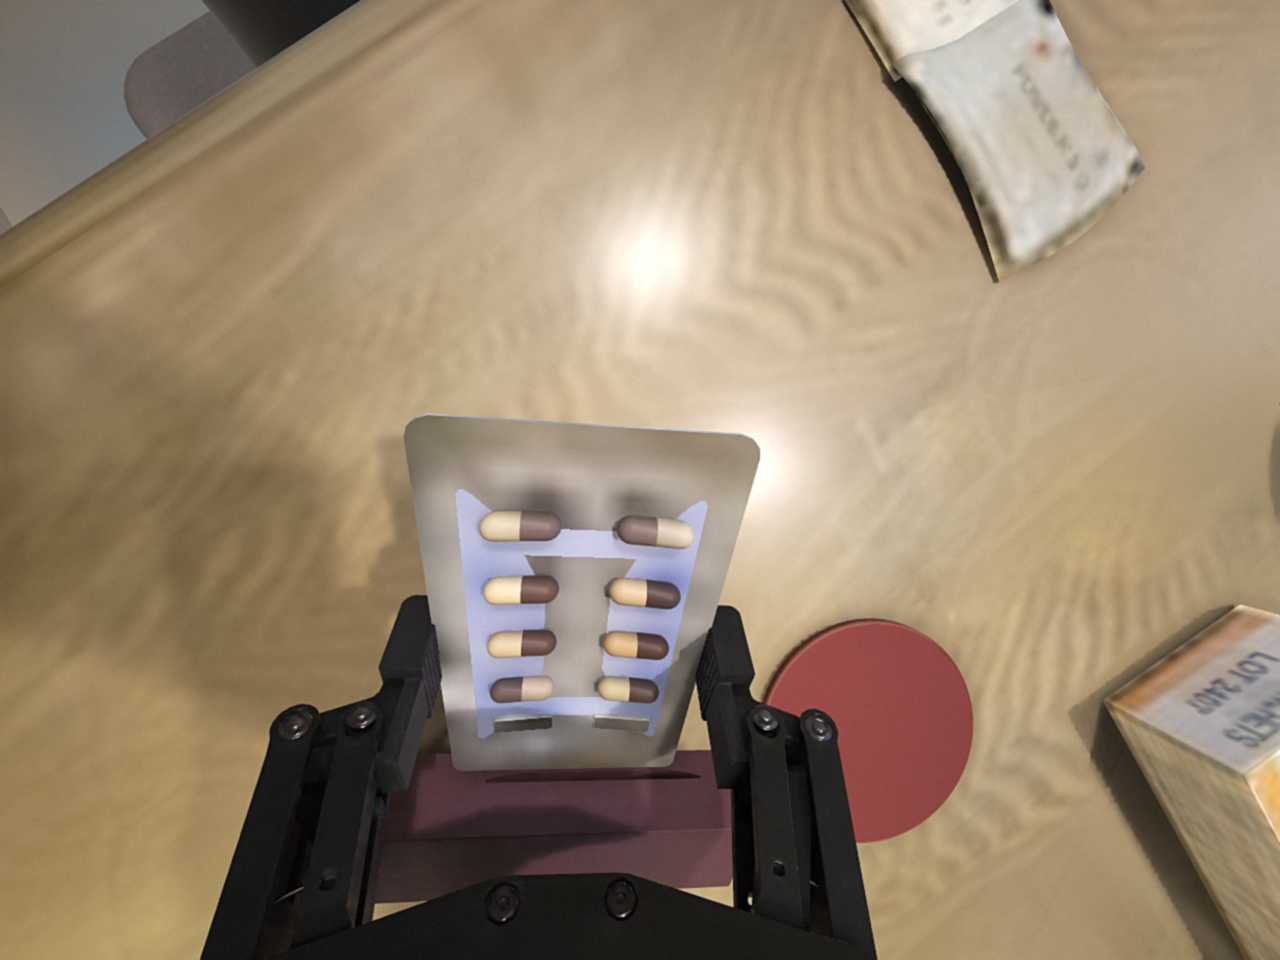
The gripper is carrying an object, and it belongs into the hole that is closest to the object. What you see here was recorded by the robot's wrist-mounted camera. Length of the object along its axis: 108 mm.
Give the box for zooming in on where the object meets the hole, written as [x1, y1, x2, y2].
[220, 260, 800, 840]
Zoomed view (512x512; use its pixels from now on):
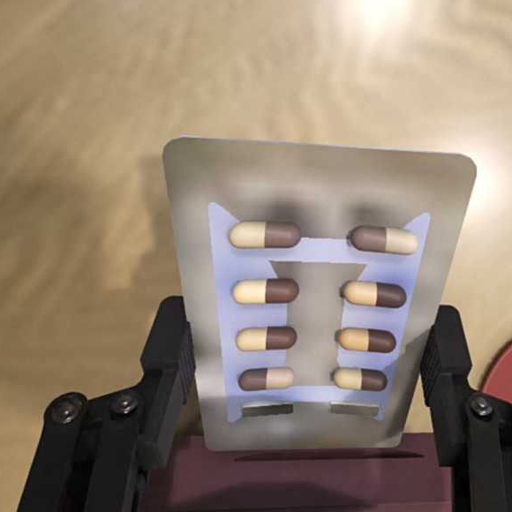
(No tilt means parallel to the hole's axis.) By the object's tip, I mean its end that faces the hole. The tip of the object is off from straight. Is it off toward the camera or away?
away
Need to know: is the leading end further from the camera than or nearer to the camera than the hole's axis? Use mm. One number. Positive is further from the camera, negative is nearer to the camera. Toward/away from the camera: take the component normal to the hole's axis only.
0
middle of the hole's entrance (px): (331, 455)
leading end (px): (305, 449)
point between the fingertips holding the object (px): (313, 334)
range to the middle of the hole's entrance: 17.2 cm
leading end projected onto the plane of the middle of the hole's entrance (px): (304, 454)
